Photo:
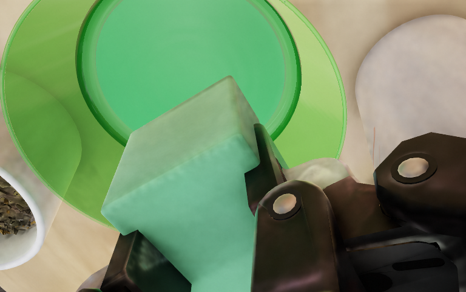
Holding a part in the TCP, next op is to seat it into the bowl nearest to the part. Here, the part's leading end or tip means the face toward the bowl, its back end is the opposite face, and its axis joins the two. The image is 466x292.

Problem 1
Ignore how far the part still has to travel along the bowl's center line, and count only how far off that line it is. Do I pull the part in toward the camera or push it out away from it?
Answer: Pull it in toward the camera, 8.3 mm.
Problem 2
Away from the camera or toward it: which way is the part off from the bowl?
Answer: away
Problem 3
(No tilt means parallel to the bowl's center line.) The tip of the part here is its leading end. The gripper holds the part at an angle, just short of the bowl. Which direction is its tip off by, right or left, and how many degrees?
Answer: Left, 3 degrees
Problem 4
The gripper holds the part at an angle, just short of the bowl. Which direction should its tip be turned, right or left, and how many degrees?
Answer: Right, 3 degrees
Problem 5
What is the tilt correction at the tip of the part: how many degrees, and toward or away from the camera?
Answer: 9° toward the camera
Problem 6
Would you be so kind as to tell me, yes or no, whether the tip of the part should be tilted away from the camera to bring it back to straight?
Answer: No
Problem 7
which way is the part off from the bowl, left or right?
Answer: right
